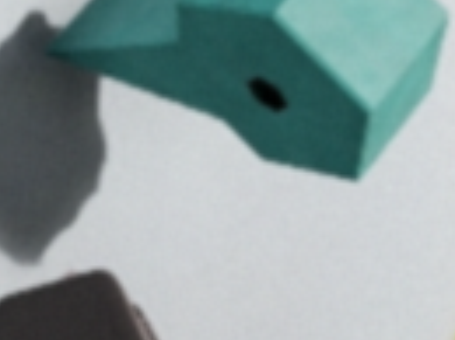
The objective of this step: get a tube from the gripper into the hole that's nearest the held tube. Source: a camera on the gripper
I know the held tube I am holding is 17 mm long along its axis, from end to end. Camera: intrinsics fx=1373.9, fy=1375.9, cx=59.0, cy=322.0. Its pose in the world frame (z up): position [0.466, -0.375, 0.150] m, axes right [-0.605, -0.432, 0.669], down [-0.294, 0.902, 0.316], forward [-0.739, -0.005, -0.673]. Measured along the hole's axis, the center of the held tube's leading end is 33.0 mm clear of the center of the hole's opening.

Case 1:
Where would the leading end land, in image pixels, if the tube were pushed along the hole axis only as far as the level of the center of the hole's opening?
(252, 80)
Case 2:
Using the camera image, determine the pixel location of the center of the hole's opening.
(267, 94)
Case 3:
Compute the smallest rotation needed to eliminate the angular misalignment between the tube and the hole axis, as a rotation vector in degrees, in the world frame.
[13, -5, -3]
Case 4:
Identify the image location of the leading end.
(83, 284)
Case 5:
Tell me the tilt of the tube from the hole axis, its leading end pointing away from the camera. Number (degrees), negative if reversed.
-12
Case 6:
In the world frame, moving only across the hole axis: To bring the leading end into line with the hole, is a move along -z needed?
No
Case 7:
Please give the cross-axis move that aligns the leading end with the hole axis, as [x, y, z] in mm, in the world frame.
[-1.8, 0.7, 1.5]
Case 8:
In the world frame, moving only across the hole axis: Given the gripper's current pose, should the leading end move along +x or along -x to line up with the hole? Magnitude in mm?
2 mm -x
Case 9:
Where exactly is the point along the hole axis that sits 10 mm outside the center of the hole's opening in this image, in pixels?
(218, 154)
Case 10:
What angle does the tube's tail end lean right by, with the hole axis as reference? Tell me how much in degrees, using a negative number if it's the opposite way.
-7
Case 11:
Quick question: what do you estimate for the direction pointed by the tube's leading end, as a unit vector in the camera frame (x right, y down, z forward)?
[0.73, -0.68, 0.06]
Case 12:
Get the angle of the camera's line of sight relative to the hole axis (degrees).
62
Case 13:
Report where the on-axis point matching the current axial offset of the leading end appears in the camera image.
(99, 298)
